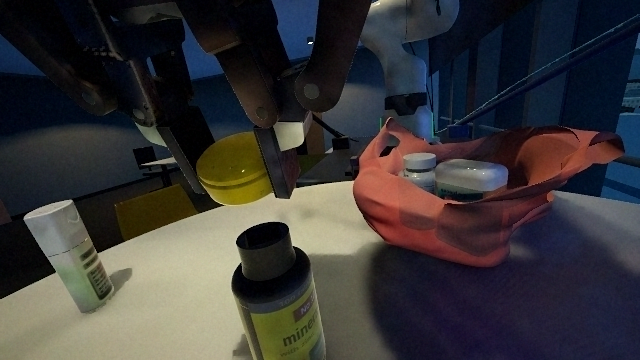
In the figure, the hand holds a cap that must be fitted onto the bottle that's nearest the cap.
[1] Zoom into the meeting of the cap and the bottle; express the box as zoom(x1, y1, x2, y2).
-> zoom(110, 120, 310, 320)
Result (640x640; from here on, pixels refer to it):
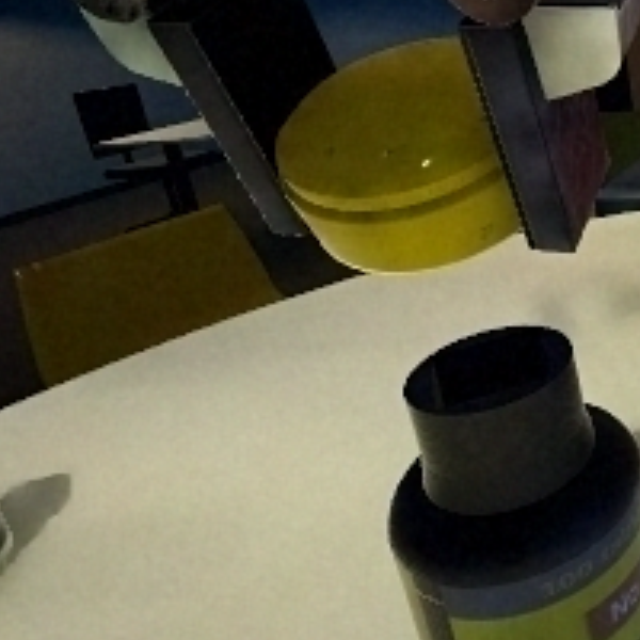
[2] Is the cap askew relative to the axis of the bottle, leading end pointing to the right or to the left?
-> Right
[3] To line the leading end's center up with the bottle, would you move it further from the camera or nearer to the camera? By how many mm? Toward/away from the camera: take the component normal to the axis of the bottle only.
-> 10 mm further
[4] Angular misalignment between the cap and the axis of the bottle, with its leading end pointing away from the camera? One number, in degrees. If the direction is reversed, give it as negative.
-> +24.4
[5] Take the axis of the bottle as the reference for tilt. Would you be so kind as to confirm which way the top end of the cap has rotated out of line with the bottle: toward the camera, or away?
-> Toward
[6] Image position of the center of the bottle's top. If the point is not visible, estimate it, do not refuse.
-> (489, 365)
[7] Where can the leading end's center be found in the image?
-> (441, 179)
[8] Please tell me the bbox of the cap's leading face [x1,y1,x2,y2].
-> [314, 104, 563, 274]
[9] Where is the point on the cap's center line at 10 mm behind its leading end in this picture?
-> (419, 130)
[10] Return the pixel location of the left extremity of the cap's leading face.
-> (314, 220)
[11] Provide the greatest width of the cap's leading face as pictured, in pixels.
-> 260
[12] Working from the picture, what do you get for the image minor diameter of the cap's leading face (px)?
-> 152
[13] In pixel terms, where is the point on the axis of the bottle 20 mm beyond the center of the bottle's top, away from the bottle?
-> (466, 267)
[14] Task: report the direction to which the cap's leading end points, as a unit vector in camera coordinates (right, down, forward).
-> [0.11, 0.73, 0.68]
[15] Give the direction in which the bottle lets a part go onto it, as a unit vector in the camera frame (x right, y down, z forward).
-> [0.13, 0.95, 0.29]
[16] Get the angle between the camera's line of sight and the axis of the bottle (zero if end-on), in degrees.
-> 62.9
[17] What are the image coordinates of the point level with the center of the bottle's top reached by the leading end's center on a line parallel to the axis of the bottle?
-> (491, 390)
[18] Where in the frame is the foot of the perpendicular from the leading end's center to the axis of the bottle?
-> (442, 166)
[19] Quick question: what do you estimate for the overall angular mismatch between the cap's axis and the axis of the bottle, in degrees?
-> 25.6
